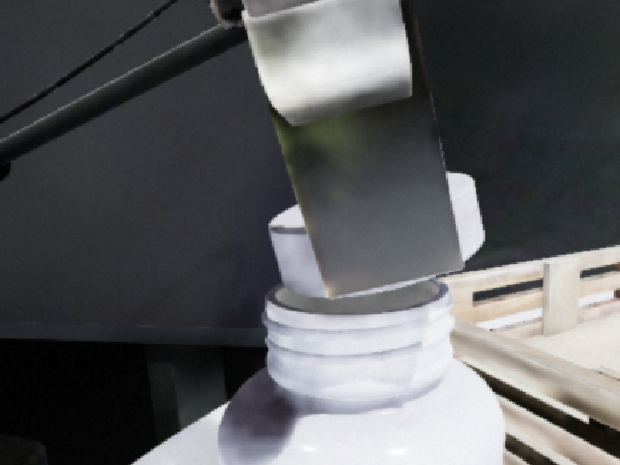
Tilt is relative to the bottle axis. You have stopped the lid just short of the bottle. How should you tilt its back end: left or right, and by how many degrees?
Right, 11.3°

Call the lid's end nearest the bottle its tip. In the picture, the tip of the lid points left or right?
right

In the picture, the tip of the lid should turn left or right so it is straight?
left

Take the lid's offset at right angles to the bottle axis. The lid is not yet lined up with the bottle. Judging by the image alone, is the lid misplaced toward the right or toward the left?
Toward the right

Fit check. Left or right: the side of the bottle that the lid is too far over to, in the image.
Right

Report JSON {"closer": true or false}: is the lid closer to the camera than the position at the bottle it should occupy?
{"closer": false}

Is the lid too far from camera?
Yes

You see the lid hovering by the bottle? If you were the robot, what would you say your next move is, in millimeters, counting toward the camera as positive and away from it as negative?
+3 mm

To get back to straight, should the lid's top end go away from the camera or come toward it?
Away

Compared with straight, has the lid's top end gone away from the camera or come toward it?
Toward
